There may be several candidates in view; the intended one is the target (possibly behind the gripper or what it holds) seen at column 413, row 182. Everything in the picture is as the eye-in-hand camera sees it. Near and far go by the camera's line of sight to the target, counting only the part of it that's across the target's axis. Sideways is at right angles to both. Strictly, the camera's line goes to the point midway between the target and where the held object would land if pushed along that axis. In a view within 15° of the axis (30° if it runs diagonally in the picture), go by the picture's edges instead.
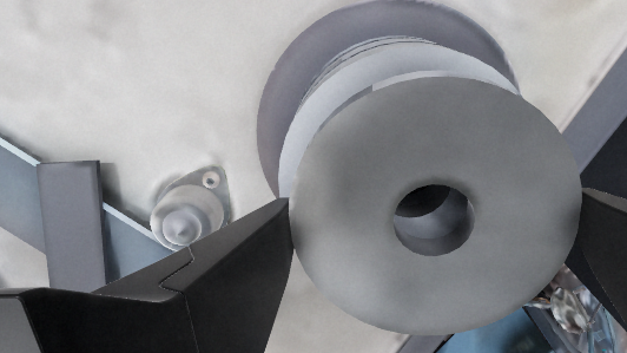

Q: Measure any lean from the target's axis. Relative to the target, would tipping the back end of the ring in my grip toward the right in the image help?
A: Yes
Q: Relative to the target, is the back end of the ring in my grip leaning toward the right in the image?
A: No
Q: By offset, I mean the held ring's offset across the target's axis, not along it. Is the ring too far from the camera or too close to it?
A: Too far from the camera, by 6.3 mm.
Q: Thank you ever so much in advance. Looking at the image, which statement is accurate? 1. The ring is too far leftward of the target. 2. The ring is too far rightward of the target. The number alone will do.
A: 2
